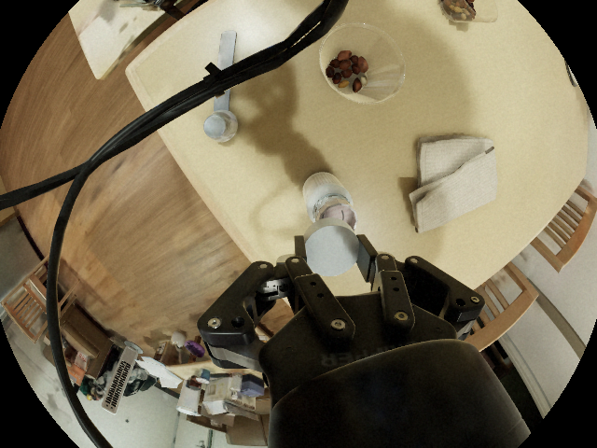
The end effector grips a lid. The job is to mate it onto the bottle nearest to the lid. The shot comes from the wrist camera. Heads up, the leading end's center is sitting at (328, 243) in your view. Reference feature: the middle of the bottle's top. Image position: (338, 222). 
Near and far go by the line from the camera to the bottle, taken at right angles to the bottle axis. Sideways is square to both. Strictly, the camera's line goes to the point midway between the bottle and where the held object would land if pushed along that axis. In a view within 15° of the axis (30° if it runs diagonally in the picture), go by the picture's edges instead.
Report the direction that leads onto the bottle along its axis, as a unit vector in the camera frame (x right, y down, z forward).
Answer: [-0.06, -0.45, 0.89]
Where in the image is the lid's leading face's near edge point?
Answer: (318, 219)
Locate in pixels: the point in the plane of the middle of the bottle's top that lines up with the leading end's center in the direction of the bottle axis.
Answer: (323, 228)
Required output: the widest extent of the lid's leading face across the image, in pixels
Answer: 54
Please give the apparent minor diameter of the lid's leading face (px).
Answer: 48
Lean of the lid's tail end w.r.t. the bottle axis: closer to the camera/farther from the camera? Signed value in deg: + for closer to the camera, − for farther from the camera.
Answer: 7
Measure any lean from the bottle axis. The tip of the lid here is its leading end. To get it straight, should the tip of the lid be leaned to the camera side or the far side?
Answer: Lean it 7° to the camera side.
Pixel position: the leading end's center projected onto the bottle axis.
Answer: (345, 236)
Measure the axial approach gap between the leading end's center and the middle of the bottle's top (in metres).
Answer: 0.026
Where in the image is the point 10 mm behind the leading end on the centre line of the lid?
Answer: (330, 248)
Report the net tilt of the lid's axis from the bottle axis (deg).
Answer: 7
